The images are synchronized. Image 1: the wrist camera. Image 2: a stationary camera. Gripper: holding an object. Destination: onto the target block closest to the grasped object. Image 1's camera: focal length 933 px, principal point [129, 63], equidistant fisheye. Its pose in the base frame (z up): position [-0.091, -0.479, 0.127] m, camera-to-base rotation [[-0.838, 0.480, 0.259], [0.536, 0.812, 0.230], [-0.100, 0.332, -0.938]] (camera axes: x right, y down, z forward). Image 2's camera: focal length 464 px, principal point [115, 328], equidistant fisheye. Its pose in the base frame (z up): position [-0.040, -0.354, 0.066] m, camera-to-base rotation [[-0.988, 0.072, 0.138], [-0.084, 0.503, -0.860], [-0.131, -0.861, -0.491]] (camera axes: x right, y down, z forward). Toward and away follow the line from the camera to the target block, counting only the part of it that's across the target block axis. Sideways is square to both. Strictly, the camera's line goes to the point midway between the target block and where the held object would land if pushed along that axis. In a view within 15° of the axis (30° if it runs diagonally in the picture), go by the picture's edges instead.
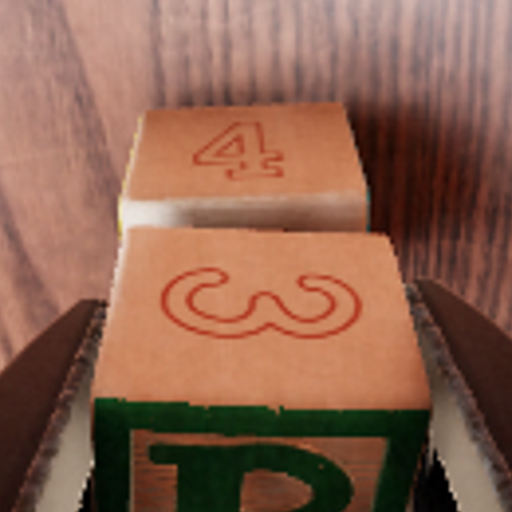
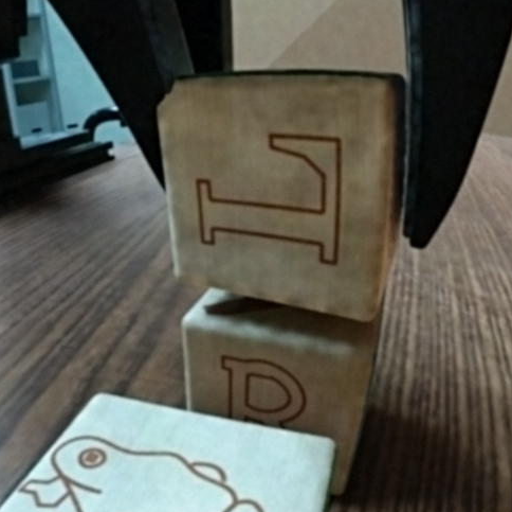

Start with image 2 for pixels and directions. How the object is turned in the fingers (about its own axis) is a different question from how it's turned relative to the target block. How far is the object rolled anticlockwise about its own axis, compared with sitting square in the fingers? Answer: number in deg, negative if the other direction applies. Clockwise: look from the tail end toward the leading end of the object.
-6.2
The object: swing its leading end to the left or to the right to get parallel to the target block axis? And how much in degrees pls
0.3° left
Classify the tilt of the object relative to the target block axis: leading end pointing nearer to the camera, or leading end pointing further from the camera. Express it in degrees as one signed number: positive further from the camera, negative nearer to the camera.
1.4
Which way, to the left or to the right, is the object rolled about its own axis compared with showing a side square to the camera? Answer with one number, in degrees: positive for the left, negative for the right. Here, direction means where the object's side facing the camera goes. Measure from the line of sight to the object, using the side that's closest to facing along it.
16.7
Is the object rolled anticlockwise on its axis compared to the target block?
no
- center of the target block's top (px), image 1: [247, 306]
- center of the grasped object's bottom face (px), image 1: [249, 332]
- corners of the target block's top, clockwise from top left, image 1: [115, 203], [372, 193], [362, 393], [136, 400]
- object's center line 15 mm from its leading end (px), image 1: [250, 417]
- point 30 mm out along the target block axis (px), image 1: [248, 477]
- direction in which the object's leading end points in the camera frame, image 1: [0.10, -0.36, 0.93]
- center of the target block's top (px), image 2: [297, 290]
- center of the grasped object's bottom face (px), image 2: [298, 262]
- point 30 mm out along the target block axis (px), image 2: [297, 103]
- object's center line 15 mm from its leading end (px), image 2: [299, 169]
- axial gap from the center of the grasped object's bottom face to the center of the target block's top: 5.1 mm
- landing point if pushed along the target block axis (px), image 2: [297, 291]
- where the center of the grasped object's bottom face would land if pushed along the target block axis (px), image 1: [248, 308]
